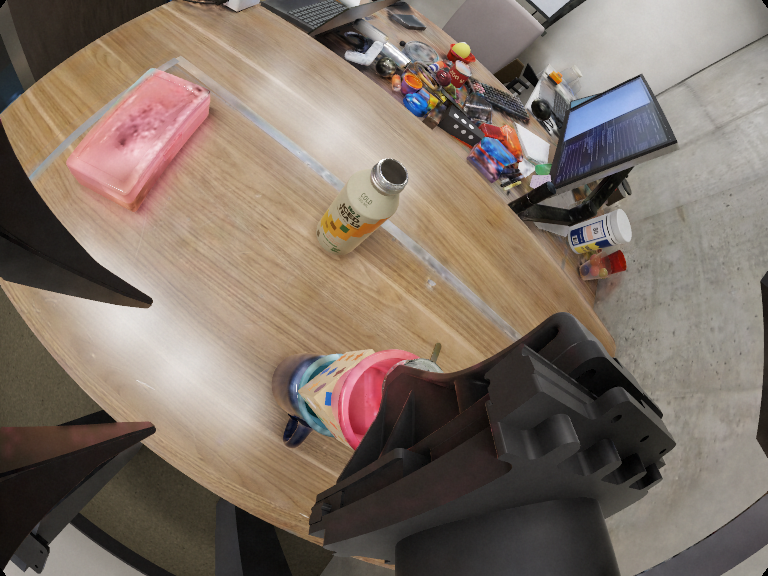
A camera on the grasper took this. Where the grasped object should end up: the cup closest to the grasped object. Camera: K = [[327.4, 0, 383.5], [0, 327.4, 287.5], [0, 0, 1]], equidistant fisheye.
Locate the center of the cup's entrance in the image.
[396, 407]
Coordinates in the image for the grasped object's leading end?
[408, 390]
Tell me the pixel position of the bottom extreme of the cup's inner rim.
[387, 456]
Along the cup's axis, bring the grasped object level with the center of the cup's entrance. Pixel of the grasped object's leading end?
[404, 390]
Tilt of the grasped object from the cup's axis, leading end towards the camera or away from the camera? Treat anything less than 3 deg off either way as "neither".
neither
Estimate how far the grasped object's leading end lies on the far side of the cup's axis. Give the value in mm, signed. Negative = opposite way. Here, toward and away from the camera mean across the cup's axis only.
3.8
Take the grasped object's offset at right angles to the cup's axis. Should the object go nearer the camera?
Yes
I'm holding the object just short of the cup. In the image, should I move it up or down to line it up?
down
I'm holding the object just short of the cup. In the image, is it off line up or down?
up
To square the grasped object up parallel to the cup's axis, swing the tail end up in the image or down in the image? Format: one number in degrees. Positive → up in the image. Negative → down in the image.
0.1
